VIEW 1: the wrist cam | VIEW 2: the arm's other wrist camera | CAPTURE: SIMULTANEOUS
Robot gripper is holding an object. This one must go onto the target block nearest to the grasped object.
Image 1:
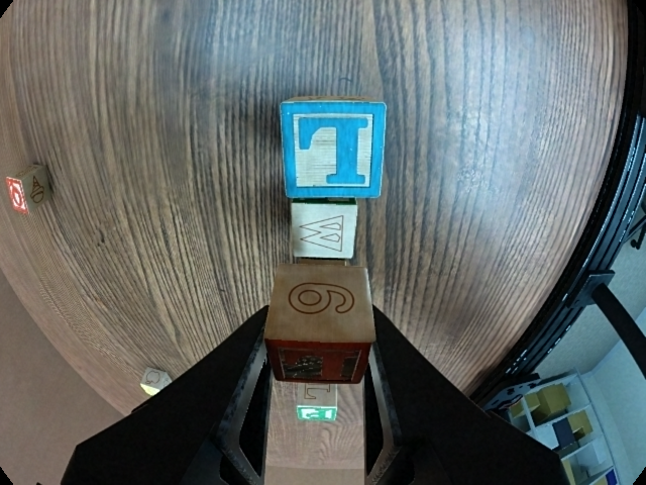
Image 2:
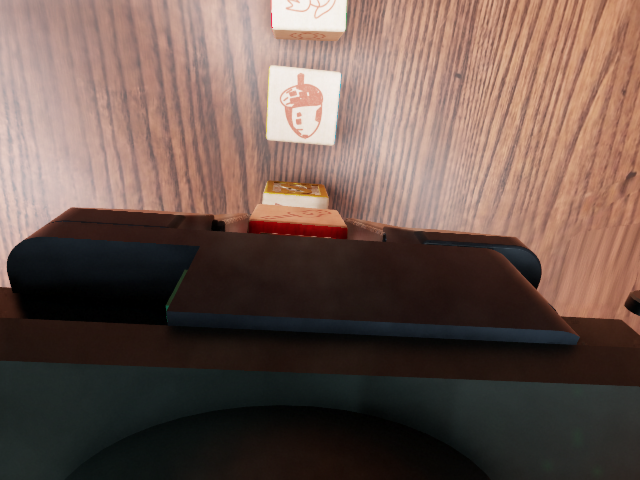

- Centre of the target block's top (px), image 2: (294, 226)
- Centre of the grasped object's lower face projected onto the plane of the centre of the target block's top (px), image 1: (323, 239)
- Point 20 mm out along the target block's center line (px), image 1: (322, 258)
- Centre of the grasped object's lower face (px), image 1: (321, 292)
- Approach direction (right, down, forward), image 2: [-0.06, -0.33, 0.94]
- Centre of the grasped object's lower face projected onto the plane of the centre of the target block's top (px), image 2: (294, 218)
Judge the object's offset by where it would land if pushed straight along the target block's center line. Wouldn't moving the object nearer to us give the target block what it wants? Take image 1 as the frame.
Yes
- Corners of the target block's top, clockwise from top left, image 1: (290, 202), (358, 204), (352, 259), (292, 257)
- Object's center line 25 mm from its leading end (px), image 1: (319, 353)
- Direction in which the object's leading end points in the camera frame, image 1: [0.02, -0.62, 0.78]
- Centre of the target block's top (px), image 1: (323, 232)
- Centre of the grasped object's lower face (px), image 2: (294, 245)
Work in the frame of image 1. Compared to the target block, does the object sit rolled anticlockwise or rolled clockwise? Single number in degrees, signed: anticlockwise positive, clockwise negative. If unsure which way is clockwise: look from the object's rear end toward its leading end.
-1
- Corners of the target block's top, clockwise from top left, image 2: (262, 192), (329, 197), (323, 259), (259, 255)
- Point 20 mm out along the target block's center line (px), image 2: (294, 241)
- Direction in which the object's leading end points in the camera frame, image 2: [-0.06, -0.24, 0.97]
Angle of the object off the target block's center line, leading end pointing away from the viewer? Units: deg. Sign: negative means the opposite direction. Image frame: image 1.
-5
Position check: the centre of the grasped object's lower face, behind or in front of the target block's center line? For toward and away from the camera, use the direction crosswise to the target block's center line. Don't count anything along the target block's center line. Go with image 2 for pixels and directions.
In front
